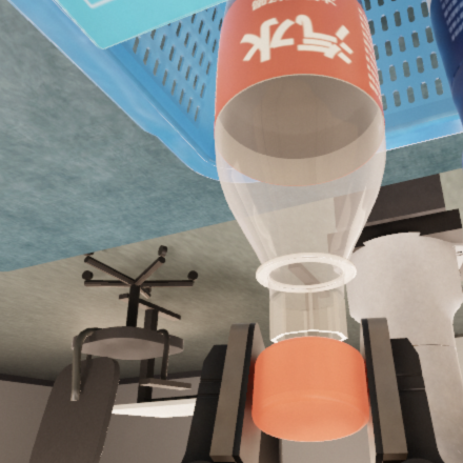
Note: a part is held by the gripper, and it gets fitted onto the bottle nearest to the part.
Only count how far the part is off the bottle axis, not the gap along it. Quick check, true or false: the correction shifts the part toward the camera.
False
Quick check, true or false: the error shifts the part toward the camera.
True
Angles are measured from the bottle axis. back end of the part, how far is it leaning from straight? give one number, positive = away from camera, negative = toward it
-19°
